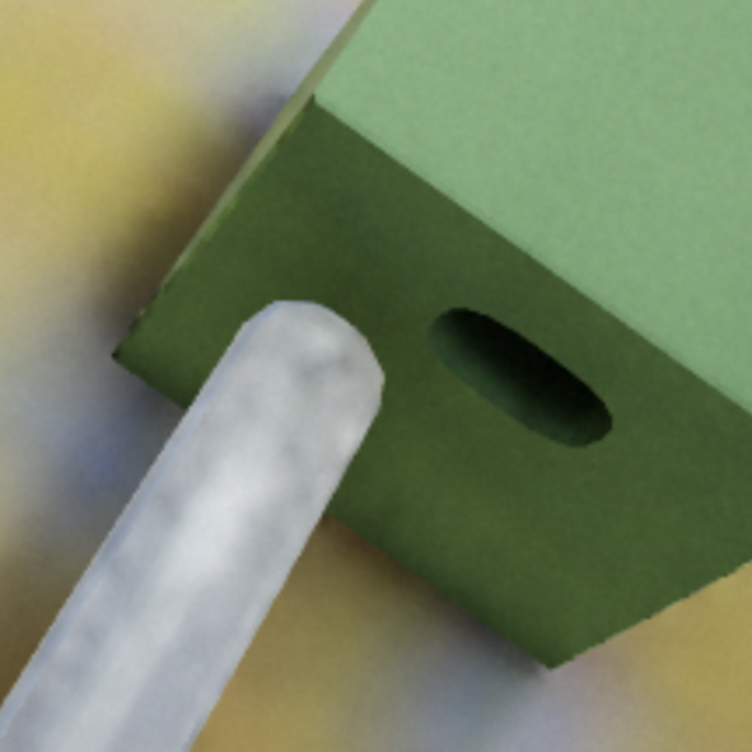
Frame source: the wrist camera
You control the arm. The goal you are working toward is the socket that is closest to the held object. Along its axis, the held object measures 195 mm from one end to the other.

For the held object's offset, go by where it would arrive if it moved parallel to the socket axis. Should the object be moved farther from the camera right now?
Yes

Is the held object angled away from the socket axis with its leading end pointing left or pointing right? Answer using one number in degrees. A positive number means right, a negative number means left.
1.0

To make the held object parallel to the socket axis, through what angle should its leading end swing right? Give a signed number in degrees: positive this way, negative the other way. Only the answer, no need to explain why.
-1.0

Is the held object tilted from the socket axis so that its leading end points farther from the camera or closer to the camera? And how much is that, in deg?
0.8° closer

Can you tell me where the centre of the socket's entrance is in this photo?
[518, 378]

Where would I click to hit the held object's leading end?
[340, 321]

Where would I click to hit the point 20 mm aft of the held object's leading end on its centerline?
[228, 496]

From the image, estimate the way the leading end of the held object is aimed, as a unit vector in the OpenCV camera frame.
[0.47, -0.65, 0.61]

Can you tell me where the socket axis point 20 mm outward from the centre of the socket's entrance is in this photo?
[427, 551]

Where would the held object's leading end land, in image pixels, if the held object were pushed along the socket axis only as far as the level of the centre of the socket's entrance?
[377, 260]

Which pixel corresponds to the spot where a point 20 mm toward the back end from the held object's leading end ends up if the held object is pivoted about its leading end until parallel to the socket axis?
[232, 497]
